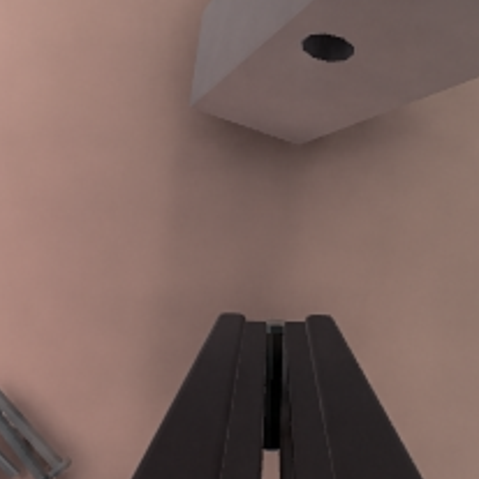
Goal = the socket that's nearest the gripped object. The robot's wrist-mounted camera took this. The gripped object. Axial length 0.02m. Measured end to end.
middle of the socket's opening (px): (327, 48)
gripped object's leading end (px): (275, 318)
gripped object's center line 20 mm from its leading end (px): (271, 448)
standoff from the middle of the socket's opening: 35 mm
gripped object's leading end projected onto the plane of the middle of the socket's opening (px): (324, 63)
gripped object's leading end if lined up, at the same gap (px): (274, 319)
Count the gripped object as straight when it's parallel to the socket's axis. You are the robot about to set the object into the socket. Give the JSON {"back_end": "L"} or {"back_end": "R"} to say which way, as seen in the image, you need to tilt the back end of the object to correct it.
{"back_end": "L"}
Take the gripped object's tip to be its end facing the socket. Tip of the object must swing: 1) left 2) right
2
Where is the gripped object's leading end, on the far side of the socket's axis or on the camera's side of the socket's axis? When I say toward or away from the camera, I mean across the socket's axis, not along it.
far side
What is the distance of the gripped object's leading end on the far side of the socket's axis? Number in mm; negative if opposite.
4
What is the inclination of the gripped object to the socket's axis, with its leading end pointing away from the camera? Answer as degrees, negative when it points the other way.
9.9
